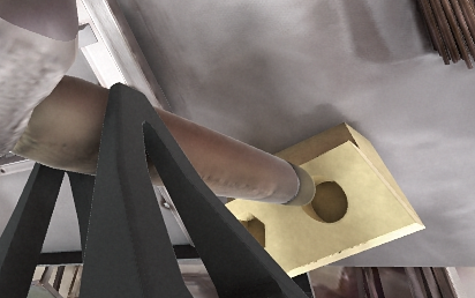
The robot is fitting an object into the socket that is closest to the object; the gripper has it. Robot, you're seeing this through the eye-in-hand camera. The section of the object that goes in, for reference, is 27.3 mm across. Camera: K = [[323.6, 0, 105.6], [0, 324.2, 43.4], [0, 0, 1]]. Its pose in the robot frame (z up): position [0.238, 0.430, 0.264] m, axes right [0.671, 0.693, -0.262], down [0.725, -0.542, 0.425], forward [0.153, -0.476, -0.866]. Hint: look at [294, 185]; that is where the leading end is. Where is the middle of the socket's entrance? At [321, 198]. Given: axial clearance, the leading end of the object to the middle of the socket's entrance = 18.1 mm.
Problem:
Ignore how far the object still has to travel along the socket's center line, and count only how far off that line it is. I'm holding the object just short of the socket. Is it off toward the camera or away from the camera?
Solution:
It's off away from the camera.

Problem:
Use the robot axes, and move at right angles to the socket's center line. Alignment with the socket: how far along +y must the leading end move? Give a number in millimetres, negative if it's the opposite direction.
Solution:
7.9

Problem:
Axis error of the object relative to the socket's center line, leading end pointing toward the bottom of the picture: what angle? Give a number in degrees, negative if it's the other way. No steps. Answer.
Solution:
-2

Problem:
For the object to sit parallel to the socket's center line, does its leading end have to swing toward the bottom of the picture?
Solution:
yes

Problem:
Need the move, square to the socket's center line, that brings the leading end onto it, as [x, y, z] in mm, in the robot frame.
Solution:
[4.5, 7.9, 7.5]

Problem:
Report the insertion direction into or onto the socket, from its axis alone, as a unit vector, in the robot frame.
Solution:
[0.86, 0.00, -0.51]

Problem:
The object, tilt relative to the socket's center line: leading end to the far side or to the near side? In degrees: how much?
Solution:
far side, 1 degree

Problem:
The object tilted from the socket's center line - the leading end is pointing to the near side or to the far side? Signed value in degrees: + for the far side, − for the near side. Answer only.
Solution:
1
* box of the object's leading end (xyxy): [274, 165, 316, 206]
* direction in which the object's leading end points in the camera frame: [0.71, 0.36, 0.60]
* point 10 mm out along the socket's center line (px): [316, 196]
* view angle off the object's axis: 18 degrees
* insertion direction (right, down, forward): [0.71, 0.40, 0.58]
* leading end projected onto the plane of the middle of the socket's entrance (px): [303, 189]
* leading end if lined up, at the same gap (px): [312, 194]
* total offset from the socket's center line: 11.7 mm
